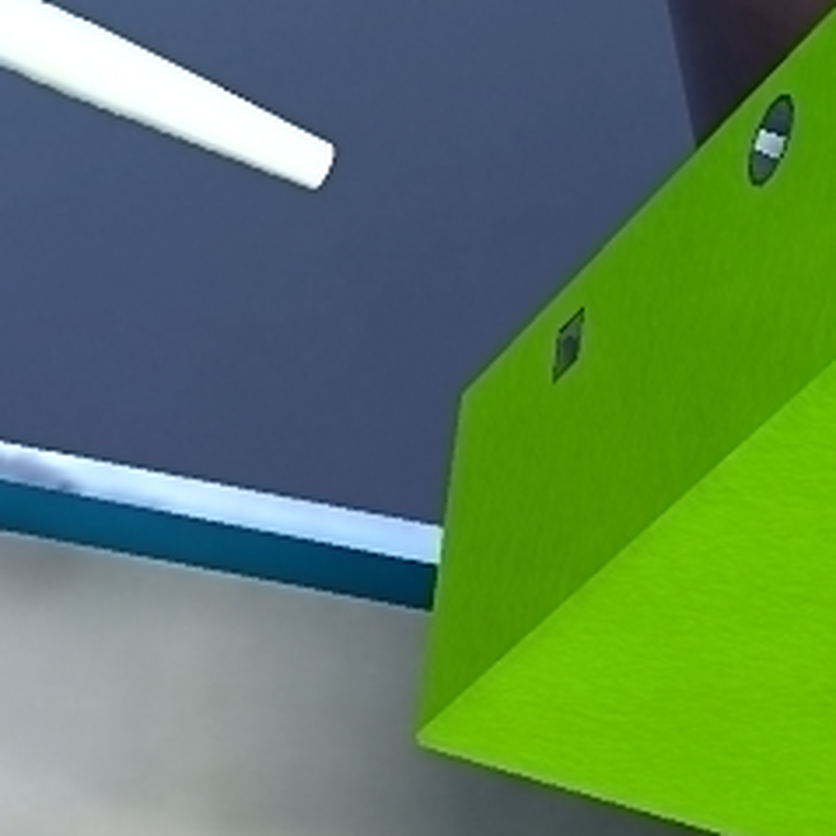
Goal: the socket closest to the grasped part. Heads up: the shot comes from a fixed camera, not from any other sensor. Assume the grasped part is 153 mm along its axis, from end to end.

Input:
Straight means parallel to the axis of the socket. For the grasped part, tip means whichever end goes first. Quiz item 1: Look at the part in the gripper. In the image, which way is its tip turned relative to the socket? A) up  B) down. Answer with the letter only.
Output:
B
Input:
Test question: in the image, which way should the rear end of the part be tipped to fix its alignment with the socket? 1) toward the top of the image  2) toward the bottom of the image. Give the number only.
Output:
2
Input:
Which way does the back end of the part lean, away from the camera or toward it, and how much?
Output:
Toward the camera, 4 degrees.
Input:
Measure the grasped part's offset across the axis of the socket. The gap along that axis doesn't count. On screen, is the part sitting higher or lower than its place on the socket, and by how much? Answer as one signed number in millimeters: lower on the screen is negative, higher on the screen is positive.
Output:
-11 mm
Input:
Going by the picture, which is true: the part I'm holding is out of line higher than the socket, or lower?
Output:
lower
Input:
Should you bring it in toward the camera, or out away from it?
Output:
In toward the camera
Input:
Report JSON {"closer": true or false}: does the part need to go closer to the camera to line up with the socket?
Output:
{"closer": true}
